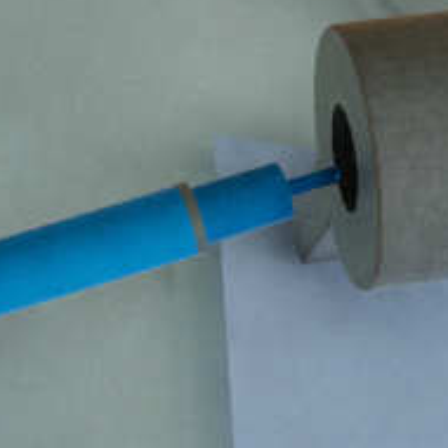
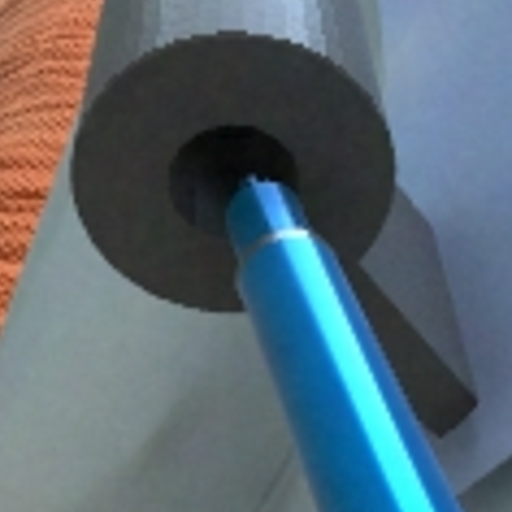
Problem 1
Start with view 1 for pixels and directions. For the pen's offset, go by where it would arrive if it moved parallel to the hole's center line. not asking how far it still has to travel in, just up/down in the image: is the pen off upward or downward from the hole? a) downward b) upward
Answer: a

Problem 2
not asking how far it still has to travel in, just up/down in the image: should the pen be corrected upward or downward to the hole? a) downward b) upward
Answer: b

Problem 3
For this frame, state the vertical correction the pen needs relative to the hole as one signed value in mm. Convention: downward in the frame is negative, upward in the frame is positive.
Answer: +2.1 mm

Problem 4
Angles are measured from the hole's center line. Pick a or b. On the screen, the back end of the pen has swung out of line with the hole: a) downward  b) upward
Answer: a

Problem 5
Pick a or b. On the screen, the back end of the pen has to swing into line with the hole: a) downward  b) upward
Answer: b
